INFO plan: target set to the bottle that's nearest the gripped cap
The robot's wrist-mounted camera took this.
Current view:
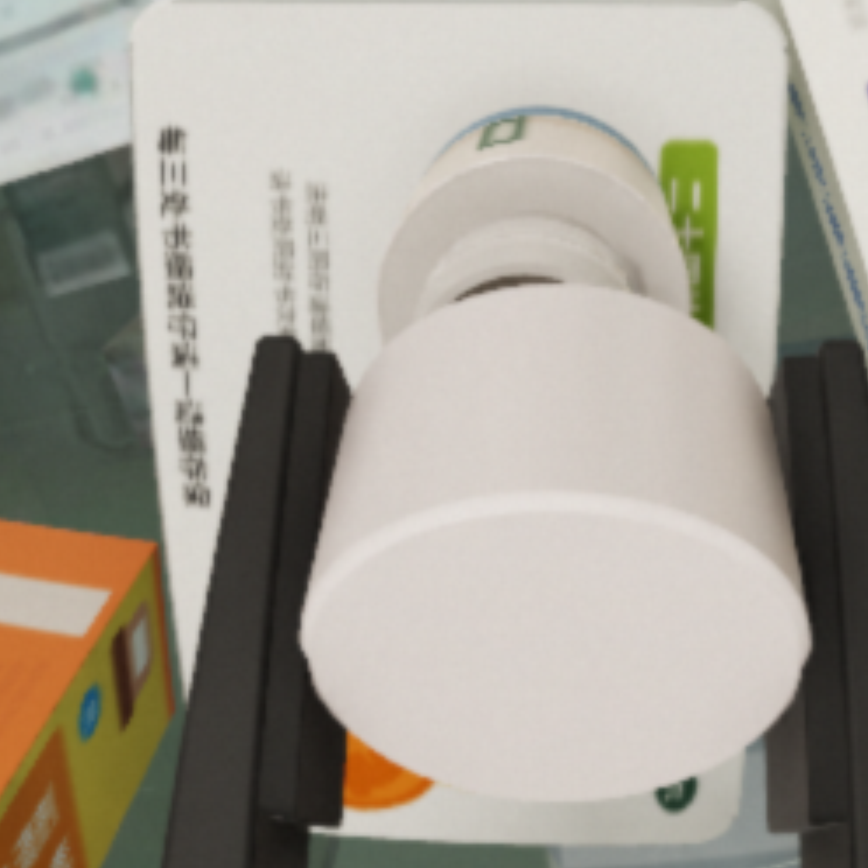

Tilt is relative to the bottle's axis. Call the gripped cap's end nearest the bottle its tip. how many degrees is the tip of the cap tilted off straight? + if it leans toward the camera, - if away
+18°
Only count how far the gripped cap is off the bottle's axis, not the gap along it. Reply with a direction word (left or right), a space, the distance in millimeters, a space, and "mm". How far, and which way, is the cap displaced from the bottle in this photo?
right 4 mm
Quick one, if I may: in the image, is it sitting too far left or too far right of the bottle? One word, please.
right
